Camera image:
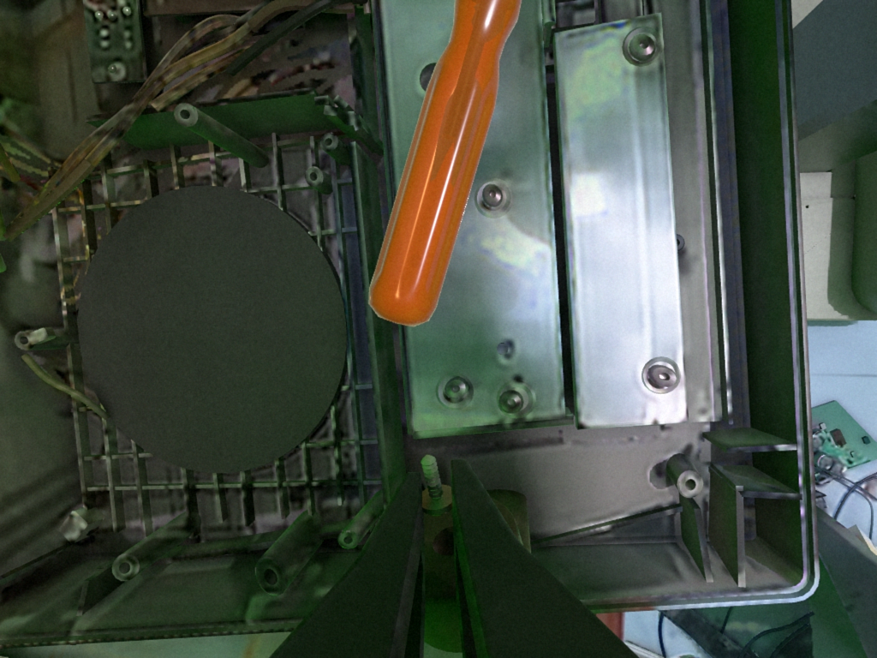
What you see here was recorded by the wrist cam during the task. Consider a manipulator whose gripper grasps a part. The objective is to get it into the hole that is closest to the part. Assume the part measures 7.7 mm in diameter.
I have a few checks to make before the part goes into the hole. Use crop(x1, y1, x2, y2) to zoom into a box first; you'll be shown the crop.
crop(330, 430, 530, 630)
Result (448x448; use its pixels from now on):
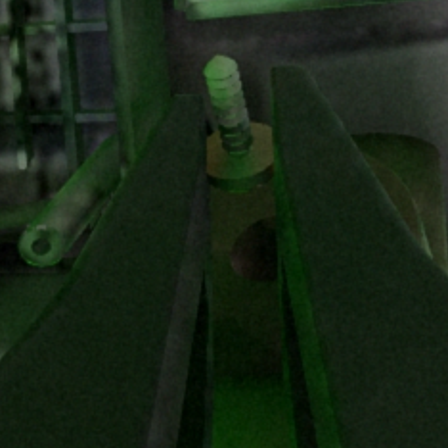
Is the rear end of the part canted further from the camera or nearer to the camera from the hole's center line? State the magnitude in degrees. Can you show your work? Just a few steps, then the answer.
If it were straight, the part would be seen about 51° from end-on
It's seen about 51° from end-on
Its rear end leans 51 - 51 = 0°
Answer: 0°
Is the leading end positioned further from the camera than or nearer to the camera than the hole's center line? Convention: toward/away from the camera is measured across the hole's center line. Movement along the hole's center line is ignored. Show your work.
Leading end at [244, 172], hole at [271, 247]
Gap along the axis ≈ 13.1 mm
Pushed straight in, it lands at [282, 276]
Its miss has a component of 30.4 px nearer to the camera
Scale that way ≈ 7.54 px/mm
Offset = 30.4 / 7.54 = 4.0 mm
Answer: Nearer
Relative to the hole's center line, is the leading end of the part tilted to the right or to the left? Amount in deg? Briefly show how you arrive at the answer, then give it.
Leading end at [244, 172]
10 mm back along its center line: [223, 82]
If it were straight, that would be at [214, 87]
The difference has a component of 10.4 px to the right
At about 11.27 px/mm, that's 10.4 / 11.27 = 0.9 mm
Its rear end leans asin(0.9 / 10) = 5° that way, so its leading end points to the left
Answer: Left, 5°
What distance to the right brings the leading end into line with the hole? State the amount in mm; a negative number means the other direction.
-0.1
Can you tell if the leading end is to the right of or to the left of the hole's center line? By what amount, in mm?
Right, 0.1 mm
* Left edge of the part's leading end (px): [204, 185]
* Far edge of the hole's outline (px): [260, 219]
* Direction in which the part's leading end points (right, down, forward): [0.19, 0.91, 0.36]
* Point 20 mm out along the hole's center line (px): [214, 88]
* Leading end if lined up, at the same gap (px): [234, 146]
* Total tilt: 5°
